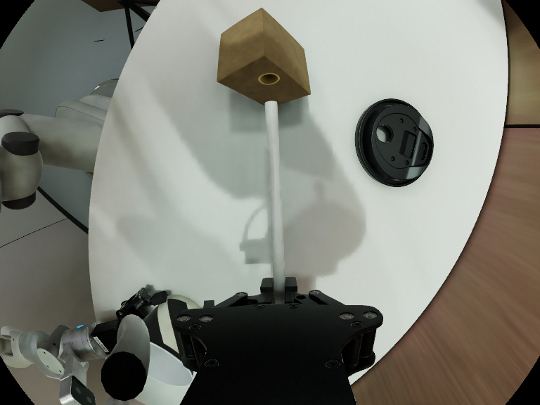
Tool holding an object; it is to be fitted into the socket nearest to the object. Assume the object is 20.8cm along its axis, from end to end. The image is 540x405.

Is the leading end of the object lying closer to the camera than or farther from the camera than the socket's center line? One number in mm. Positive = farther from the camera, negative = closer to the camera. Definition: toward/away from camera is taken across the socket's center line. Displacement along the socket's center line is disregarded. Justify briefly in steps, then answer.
Leading end at (270, 102), socket at (269, 79)
Gap along the axis ≈ 16.7 mm
Pushed straight in, it lands at (269, 82)
Its miss has a component of 2.9 px farther from the camera
Scale that way ≈ 0.82 px/mm
Offset = 2.9 / 0.82 = 3.5 mm
Final answer: +3.5
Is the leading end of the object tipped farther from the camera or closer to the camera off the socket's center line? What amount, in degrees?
8° closer
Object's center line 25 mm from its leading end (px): (273, 140)
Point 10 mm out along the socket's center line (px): (269, 91)
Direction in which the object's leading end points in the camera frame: [-0.05, -0.99, -0.10]
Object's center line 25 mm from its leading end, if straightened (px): (272, 138)
